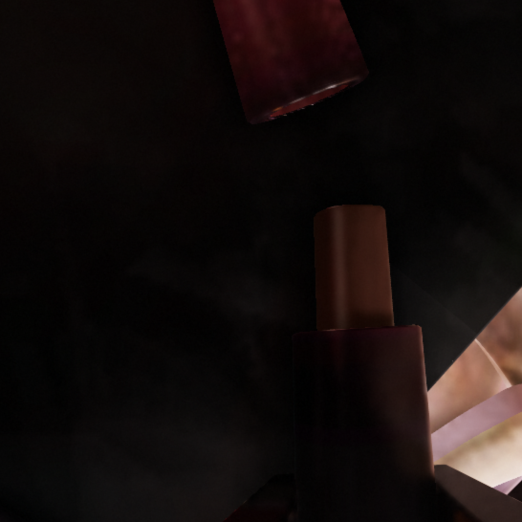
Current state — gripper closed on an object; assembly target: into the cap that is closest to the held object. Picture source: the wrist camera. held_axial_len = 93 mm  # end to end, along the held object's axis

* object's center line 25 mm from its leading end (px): (357, 364)
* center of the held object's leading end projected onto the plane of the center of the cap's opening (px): (312, 101)
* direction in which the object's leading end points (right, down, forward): [-0.06, -1.00, -0.04]
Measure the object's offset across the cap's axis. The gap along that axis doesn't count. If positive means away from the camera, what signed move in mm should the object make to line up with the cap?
-3.3 mm
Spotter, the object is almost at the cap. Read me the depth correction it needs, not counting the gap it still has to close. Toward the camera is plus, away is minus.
+3.3 mm
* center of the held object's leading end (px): (348, 211)
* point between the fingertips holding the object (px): (352, 498)
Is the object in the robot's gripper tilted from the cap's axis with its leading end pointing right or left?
right
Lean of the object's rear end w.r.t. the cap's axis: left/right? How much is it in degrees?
15° left
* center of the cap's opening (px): (308, 101)
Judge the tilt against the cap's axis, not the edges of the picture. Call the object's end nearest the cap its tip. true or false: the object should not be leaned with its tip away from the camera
true
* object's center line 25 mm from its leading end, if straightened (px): (394, 349)
